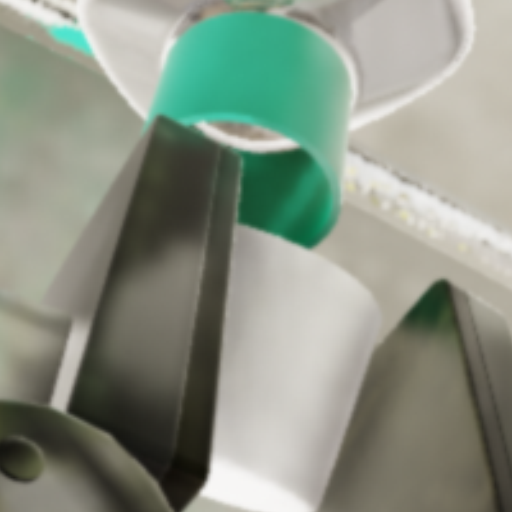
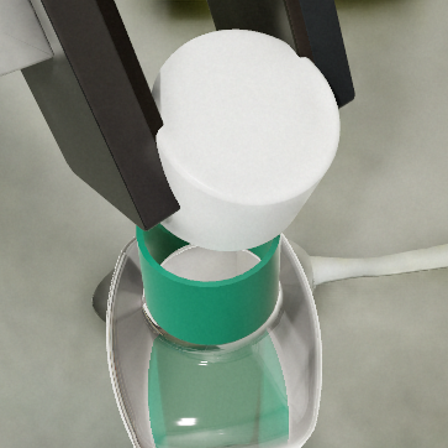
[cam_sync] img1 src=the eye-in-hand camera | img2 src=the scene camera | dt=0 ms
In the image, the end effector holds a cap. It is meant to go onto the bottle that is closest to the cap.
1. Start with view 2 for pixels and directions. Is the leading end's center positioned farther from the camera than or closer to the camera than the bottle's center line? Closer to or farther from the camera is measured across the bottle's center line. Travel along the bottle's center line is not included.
Farther

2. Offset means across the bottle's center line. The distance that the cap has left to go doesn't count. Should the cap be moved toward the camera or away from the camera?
toward the camera

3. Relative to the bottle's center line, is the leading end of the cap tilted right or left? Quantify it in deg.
10° left

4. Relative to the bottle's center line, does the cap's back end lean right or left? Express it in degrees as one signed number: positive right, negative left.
10

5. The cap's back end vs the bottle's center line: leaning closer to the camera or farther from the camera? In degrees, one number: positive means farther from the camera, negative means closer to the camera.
-18

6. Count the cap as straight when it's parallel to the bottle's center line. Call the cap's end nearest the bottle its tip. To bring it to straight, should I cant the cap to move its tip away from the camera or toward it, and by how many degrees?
Tip toward the camera, 18°

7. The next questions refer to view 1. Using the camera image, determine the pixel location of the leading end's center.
(255, 281)

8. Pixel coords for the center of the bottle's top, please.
(234, 194)

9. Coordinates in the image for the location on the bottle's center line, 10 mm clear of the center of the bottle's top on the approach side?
(217, 275)

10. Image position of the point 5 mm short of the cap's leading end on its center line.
(236, 332)

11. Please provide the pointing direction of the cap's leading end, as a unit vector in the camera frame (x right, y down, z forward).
[0.34, -0.87, 0.35]

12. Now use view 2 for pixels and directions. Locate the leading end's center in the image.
(222, 169)

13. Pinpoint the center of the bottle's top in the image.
(209, 227)

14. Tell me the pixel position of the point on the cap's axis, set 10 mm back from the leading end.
(236, 140)

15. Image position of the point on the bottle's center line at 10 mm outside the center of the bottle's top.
(206, 182)

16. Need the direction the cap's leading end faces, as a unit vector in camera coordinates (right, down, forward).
[-0.34, 0.31, 0.89]

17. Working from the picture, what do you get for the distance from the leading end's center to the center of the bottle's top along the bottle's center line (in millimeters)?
9.5

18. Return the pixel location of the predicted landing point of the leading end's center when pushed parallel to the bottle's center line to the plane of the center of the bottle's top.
(224, 212)

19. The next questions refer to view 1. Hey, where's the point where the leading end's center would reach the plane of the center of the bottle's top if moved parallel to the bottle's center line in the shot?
(268, 203)

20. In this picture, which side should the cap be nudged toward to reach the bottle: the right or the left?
It should be nudged toward the left.

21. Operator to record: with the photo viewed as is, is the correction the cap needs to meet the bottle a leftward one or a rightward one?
Leftward
